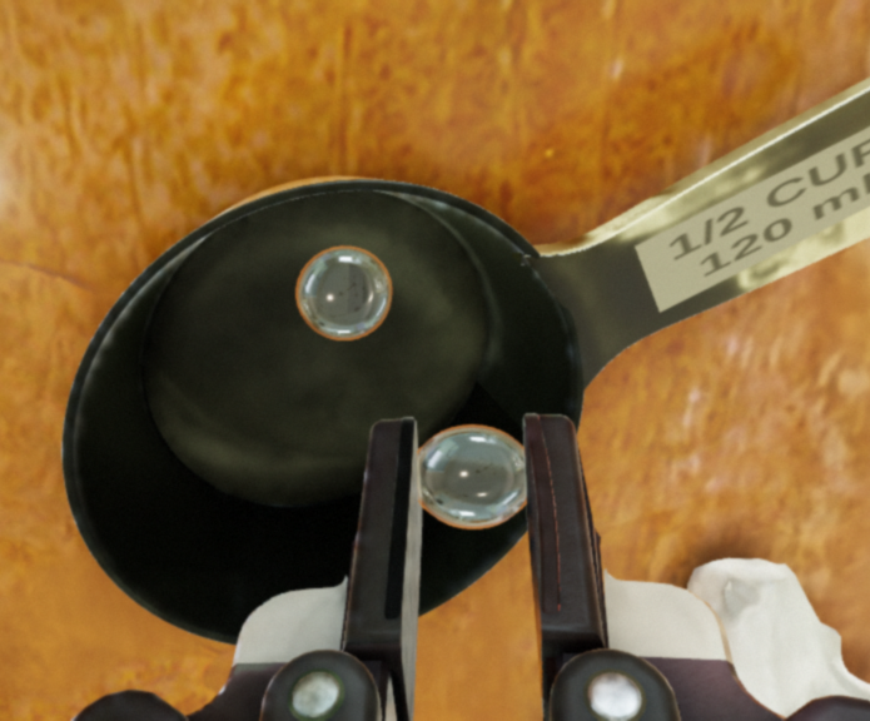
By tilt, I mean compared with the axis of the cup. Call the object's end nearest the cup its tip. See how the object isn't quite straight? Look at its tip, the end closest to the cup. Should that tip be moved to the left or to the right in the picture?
Left
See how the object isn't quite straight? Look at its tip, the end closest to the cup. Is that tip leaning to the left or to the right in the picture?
Right
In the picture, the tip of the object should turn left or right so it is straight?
left
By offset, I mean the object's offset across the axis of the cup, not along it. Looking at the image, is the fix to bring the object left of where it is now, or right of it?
The fix is to bring it left.
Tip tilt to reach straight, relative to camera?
13° away from the camera.
